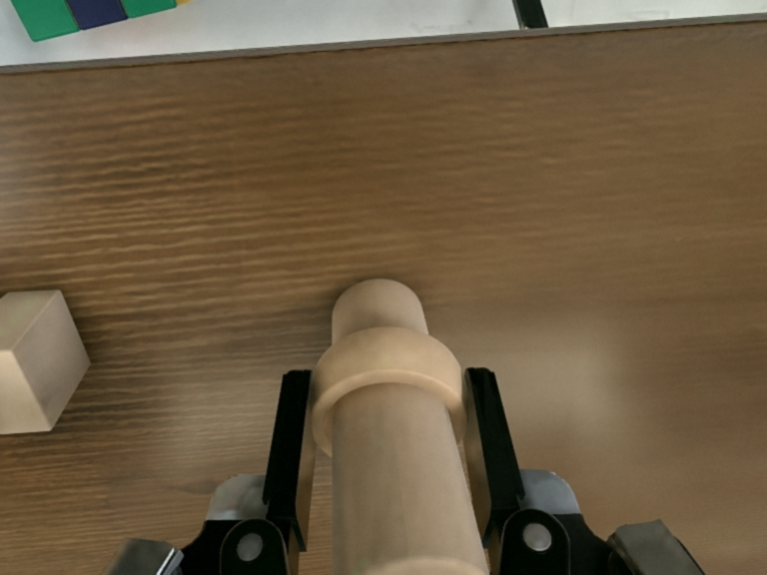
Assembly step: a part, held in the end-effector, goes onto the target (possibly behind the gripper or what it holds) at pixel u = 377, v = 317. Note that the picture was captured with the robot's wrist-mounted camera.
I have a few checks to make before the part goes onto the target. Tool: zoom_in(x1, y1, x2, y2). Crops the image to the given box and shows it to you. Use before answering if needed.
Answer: zoom_in(280, 250, 510, 480)
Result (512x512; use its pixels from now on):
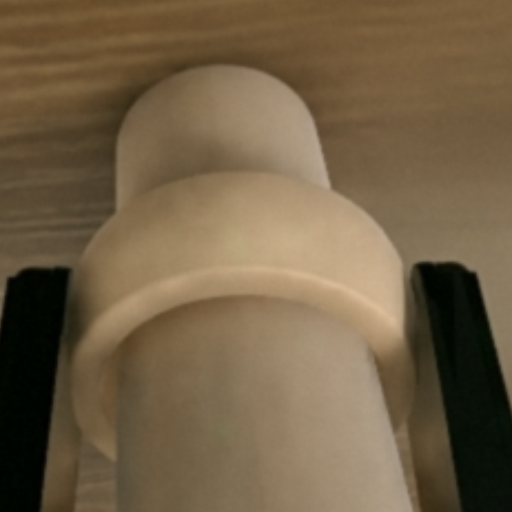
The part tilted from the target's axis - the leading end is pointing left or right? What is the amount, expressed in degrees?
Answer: right, 4°
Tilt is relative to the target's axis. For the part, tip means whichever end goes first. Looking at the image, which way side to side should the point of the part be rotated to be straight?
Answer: Left
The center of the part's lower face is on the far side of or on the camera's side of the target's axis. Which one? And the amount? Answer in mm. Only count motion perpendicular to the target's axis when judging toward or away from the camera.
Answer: far side, 0.3 mm
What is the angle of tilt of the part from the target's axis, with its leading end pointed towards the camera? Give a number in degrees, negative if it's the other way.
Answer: 4
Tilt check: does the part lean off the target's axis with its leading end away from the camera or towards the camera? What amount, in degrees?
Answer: towards, 4°
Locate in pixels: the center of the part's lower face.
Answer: (239, 290)
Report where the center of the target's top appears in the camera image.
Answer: (217, 150)
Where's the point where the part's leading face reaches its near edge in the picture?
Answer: (222, 167)
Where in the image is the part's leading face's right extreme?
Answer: (402, 278)
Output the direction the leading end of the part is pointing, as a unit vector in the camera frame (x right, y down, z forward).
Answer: [-0.02, -0.60, 0.80]
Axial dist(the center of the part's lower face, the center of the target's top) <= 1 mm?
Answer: no
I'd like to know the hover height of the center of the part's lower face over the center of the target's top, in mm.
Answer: 29.5 mm
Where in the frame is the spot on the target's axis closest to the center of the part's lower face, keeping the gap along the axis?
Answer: (234, 289)
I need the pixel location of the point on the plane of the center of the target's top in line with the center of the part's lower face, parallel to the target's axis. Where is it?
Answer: (221, 152)
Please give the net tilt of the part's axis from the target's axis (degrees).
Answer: 5°
